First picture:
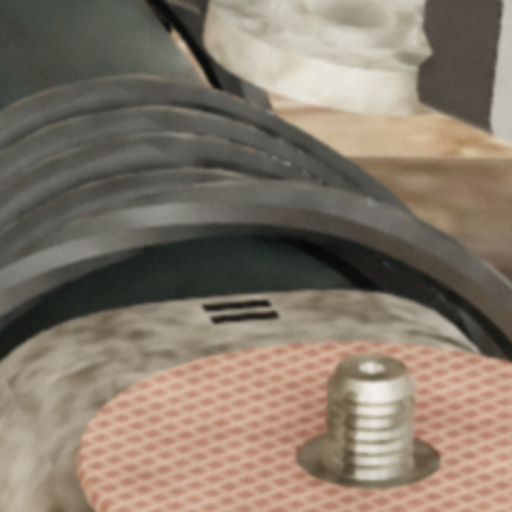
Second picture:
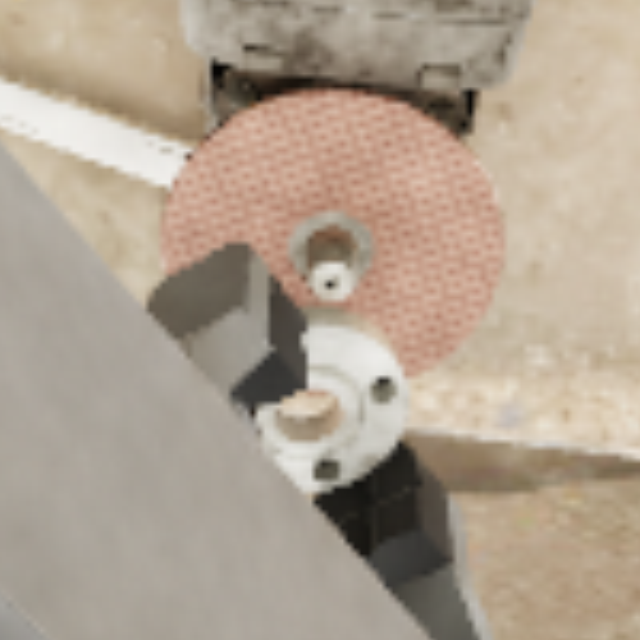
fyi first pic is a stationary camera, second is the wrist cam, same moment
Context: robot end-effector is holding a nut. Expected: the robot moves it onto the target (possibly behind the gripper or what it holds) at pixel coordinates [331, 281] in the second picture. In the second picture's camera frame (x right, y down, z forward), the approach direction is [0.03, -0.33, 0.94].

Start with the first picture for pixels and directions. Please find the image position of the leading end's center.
(340, 62)
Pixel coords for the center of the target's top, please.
(372, 367)
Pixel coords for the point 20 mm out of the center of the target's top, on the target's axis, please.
(378, 199)
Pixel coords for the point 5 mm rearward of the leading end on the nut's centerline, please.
(349, 19)
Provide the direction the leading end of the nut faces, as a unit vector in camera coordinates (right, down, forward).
[-0.18, 0.92, 0.36]
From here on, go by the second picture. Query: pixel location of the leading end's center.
(304, 390)
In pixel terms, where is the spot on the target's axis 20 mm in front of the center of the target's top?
(331, 345)
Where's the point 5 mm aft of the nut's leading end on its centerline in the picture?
(308, 411)
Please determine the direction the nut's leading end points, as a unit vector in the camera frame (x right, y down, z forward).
[-0.12, -0.36, 0.92]
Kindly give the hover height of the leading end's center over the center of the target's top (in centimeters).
3.5 cm
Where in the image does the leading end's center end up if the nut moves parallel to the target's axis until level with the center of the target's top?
(308, 269)
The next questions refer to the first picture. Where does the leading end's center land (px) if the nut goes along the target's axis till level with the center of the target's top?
(329, 363)
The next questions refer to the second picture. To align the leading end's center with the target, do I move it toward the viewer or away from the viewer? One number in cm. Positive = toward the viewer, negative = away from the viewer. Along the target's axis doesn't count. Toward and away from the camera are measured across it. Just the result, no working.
-0.2
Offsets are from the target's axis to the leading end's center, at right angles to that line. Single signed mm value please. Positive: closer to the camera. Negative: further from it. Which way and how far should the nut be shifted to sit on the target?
-2
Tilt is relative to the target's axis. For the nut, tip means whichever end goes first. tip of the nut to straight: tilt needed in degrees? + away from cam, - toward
+2°
